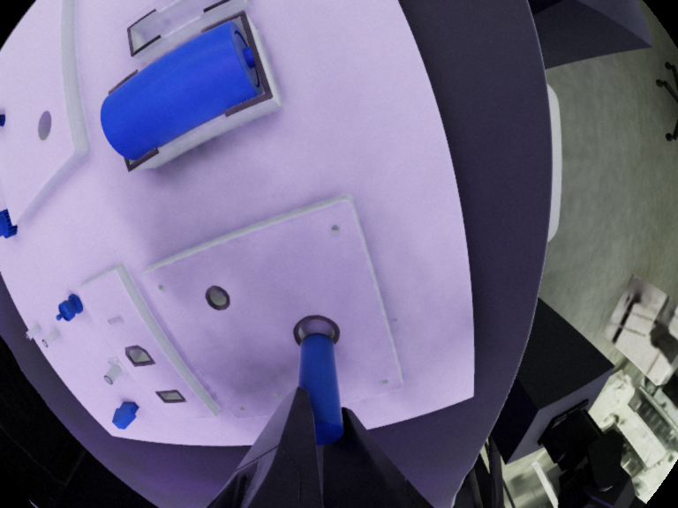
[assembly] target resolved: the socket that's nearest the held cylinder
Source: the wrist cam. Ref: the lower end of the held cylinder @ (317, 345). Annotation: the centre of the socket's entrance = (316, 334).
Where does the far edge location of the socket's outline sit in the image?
(315, 348)
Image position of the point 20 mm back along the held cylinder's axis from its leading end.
(317, 375)
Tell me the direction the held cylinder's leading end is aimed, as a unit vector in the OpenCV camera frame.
[-0.08, -0.33, 0.94]
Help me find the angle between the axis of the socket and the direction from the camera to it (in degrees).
37
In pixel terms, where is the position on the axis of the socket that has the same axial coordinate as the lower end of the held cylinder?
(316, 338)
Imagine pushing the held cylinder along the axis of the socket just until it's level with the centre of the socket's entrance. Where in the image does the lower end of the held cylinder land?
(317, 341)
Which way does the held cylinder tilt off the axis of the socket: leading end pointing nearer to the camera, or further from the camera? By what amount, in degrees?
1° further
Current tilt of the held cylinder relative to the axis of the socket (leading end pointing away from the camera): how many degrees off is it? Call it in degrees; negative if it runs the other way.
1
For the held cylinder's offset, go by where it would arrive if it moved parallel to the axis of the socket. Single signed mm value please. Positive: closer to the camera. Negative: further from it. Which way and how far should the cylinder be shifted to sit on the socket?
5
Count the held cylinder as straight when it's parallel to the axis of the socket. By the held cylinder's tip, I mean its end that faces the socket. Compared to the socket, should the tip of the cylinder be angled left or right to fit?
Right.
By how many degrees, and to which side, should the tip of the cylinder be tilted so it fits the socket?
2° to the right
